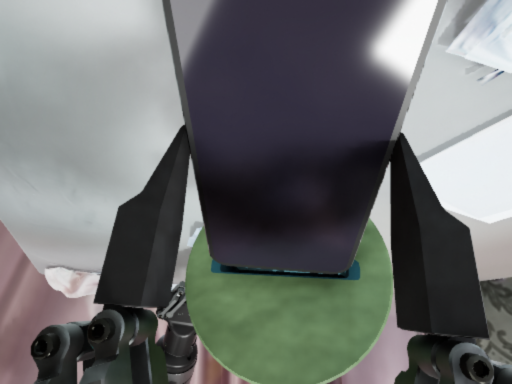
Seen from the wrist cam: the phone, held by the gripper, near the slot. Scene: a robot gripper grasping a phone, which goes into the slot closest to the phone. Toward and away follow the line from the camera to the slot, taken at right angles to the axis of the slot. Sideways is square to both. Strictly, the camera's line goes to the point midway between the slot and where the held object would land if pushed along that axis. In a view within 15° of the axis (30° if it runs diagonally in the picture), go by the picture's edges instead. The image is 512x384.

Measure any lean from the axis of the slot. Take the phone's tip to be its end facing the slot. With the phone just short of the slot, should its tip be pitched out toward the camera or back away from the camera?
Back away from the camera

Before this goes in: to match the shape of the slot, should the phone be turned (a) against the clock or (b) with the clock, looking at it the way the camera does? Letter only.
b

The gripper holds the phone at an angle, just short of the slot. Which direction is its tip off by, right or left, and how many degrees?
Left, 18 degrees

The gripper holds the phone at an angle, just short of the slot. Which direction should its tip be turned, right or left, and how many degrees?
Right, 18 degrees

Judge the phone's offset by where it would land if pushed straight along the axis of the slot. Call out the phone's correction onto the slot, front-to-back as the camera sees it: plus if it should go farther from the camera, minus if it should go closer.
+1.9 mm

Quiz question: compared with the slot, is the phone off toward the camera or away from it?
Toward it

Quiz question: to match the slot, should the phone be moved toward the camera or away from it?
Away from it
